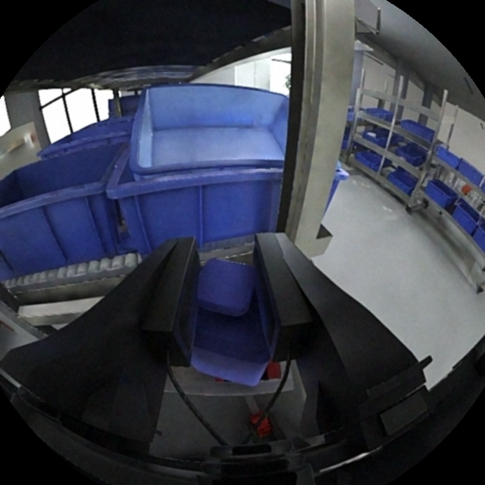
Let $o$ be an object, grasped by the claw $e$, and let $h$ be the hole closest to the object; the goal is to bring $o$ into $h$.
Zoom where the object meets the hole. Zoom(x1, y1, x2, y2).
zoom(140, 250, 290, 400)
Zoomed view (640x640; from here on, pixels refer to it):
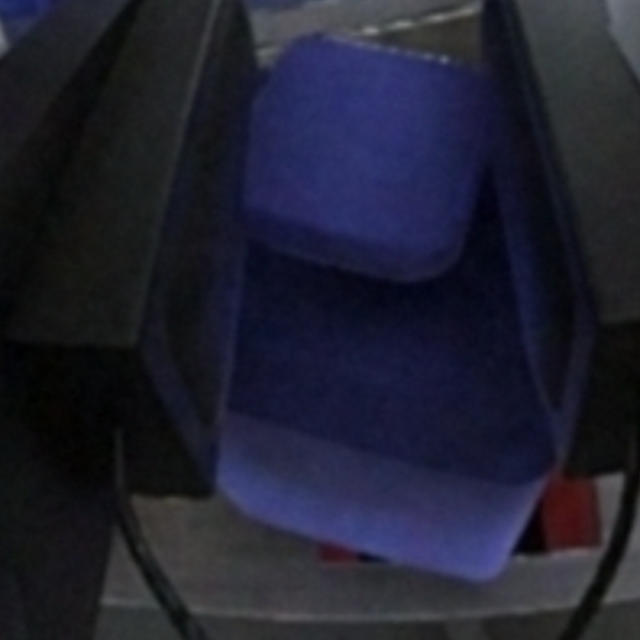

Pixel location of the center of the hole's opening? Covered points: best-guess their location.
(454, 437)

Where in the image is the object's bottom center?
(398, 439)

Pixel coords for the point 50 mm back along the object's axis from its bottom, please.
(382, 317)

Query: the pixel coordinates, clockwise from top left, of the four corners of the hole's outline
(320, 325), (573, 313), (602, 547), (319, 563)

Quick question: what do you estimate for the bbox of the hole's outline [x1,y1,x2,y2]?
[319, 313, 602, 563]

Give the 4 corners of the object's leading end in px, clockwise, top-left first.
(314, 304), (552, 359), (499, 586), (232, 511)

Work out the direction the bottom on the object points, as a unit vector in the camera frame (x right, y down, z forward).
[0.00, 0.76, 0.64]

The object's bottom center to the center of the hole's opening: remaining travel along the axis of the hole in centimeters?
Unclear from nearly end-on: roughly 0.00 to 1.60 cm. A side view would settle it.

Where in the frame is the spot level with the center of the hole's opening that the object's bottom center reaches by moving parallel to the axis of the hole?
(399, 444)

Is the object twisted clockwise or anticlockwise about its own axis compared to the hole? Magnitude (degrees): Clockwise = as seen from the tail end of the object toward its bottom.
Clockwise, 17.5 degrees

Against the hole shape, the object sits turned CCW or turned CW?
CW

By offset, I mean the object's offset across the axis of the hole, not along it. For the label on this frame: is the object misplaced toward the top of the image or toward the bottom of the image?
Bottom

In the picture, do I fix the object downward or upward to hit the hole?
Fix it upward in the picture.

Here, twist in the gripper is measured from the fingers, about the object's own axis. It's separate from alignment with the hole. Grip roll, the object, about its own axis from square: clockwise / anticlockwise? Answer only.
Clockwise

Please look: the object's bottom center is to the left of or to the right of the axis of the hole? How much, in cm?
Left, 0.96 cm

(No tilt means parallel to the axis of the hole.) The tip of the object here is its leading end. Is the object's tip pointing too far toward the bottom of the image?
Yes

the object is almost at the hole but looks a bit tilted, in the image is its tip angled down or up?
its tip is angled down.
